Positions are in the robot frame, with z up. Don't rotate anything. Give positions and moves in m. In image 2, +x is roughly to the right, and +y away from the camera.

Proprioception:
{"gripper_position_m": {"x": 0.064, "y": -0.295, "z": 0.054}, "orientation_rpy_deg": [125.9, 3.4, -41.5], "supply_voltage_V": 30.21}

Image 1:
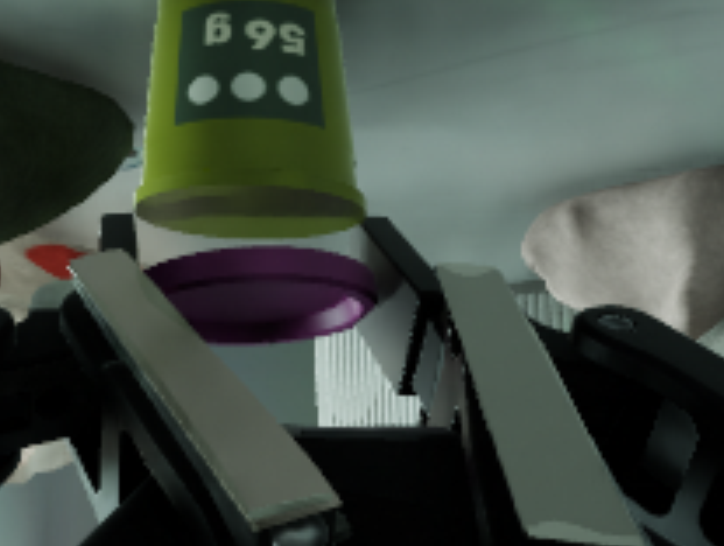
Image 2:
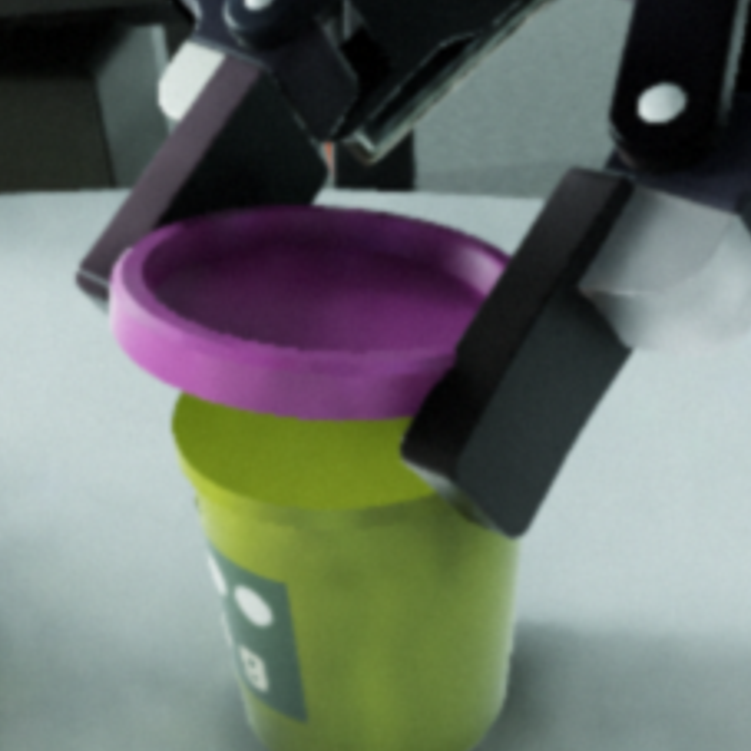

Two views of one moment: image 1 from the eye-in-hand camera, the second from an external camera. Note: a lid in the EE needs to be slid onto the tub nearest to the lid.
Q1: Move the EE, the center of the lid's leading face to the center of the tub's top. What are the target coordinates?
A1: {"x": 0.066, "y": -0.290, "z": 0.040}
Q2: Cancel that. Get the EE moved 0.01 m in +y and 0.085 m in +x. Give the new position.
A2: {"x": 0.149, "y": -0.285, "z": 0.054}
